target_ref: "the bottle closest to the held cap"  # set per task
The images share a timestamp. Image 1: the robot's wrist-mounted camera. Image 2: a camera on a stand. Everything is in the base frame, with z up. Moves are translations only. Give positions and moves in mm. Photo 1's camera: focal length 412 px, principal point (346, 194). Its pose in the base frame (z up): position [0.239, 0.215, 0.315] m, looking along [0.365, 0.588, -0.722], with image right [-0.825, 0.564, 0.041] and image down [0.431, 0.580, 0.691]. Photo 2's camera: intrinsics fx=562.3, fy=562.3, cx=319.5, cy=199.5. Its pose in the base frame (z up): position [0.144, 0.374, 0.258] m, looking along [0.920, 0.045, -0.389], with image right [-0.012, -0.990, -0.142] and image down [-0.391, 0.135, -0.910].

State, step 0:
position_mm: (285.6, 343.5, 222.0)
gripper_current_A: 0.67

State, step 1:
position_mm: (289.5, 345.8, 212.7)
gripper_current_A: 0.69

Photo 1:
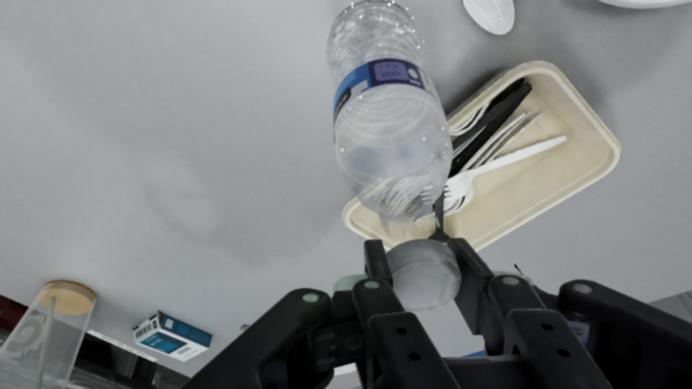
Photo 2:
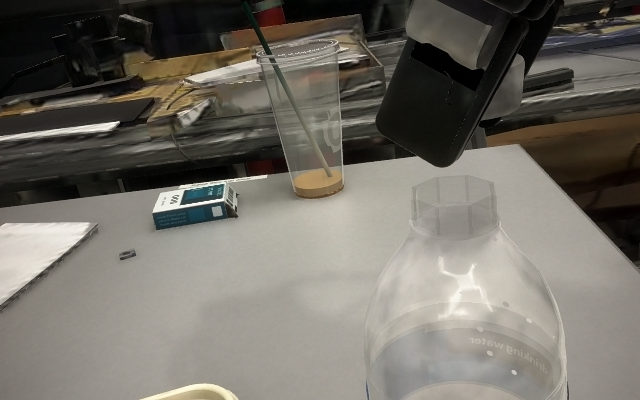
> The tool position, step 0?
(285.6, 343.5, 222.0)
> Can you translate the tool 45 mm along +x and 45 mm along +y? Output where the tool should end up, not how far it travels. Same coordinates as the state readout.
(334.5, 390.8, 212.7)
